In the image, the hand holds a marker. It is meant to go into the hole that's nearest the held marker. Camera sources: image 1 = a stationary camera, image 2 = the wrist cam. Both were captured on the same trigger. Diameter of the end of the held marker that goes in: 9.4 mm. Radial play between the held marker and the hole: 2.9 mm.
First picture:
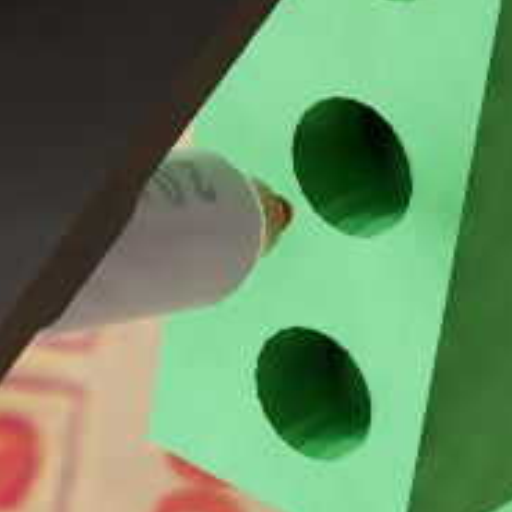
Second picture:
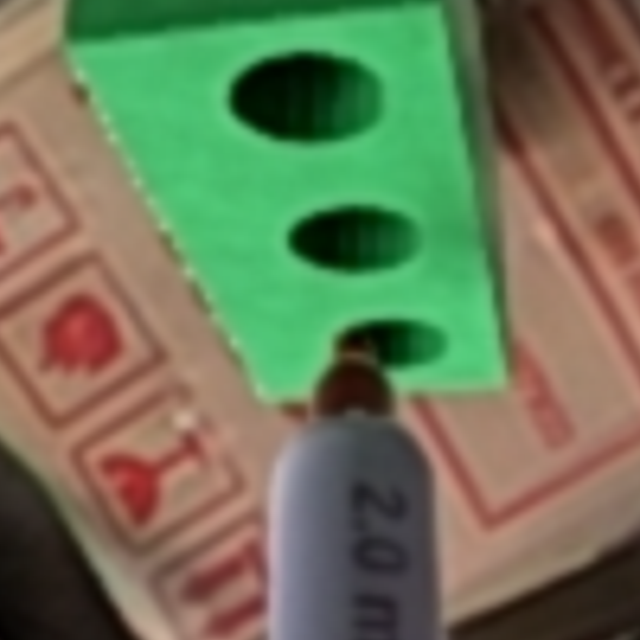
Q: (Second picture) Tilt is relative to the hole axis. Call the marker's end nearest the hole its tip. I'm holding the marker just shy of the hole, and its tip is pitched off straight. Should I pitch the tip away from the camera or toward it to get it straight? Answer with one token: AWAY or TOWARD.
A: TOWARD
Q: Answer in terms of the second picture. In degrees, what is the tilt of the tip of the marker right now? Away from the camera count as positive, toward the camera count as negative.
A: +17°
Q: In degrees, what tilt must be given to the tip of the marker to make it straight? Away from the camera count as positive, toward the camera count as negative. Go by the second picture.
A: -17°
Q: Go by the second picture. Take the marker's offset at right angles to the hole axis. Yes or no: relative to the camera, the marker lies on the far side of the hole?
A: Yes
